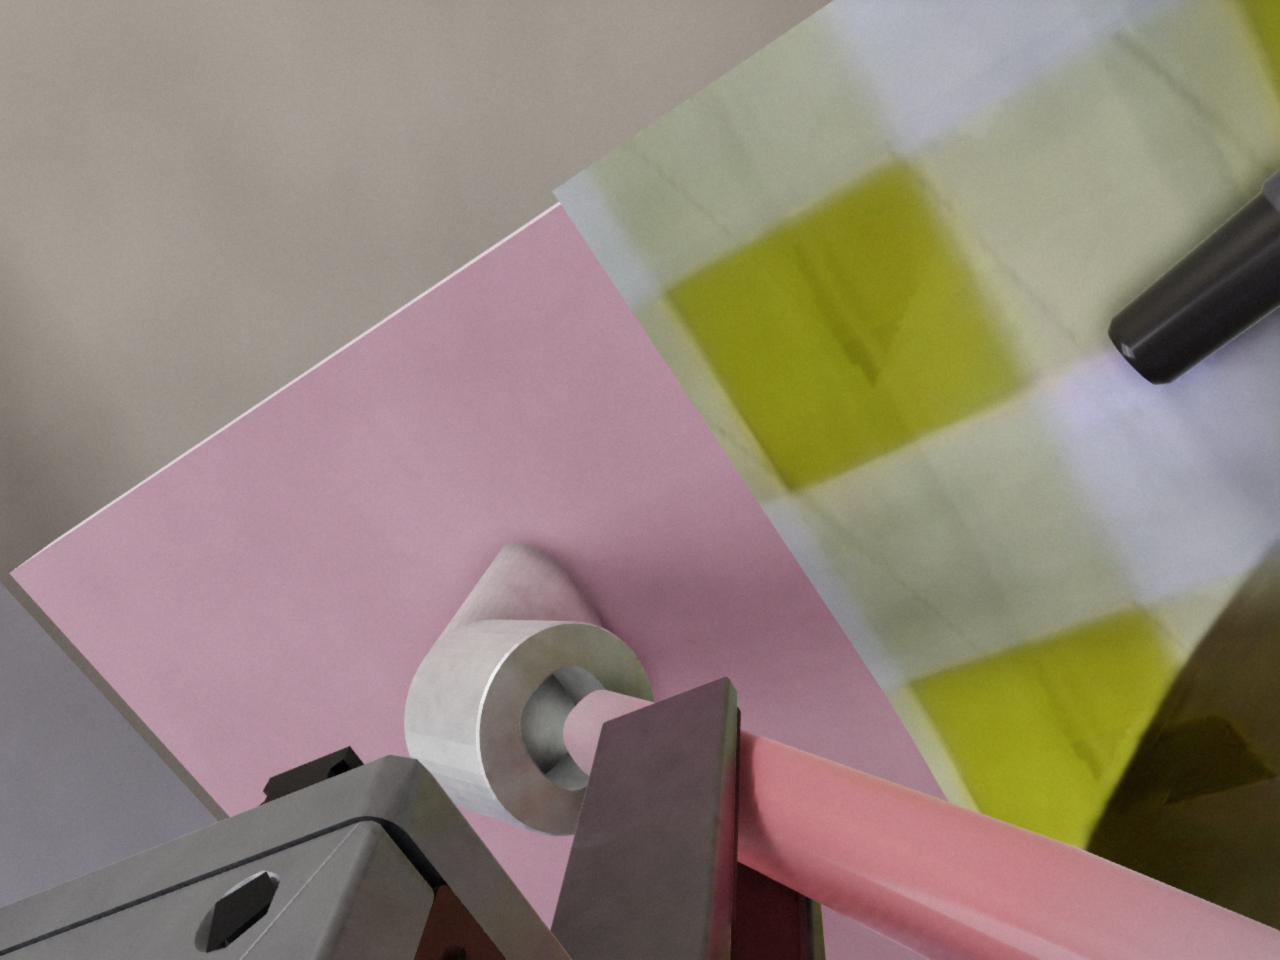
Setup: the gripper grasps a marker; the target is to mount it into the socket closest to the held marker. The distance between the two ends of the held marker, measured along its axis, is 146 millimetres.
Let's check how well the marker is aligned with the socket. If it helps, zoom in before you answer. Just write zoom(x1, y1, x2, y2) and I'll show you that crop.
zoom(360, 510, 810, 960)
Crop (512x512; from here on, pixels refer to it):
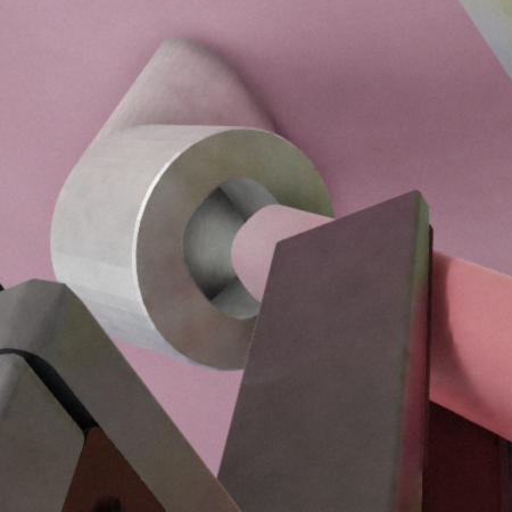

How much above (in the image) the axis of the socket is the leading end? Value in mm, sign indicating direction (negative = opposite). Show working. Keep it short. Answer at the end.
Leading end at [269, 253], socket at [241, 247]
Gap along the axis ≈ 6.1 mm
Pushed straight in, it lands at [249, 249]
Its miss has a component of 0.7 px toward the bottom of the picture
Scale that way ≈ 6.15 px/mm
Offset = 0.7 / 6.15 = 0.1 mm
Answer: -0.1

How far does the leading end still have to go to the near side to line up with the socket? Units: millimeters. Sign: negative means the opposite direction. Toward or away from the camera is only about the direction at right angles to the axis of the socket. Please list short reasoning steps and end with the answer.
Leading end at [269, 253], socket at [241, 247]
Gap along the axis ≈ 6.1 mm
Pushed straight in, it lands at [249, 249]
Its miss has a component of 8.3 px to the far side
Scale that way ≈ 5.07 px/mm
Offset = 8.3 / 5.07 = 1.6 mm
Answer: 1.6

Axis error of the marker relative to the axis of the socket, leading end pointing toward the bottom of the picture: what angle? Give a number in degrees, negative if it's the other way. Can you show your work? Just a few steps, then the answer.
Leading end at [269, 253]
50 mm back along its center line: [466, 337]
If it were straight, that would be at [476, 288]
The difference has a component of 49.7 px toward the bottom of the picture
At about 7.89 px/mm, that's 49.7 / 7.89 = 6.3 mm
Its tail end leans asin(6.3 / 50) = 7° that way, so its leading end points toward the top of the picture
Answer: -7

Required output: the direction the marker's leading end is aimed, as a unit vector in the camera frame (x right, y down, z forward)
[-0.55, -0.03, 0.84]

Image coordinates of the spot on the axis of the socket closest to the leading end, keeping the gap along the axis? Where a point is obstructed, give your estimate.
[261, 250]

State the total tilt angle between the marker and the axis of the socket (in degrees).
7
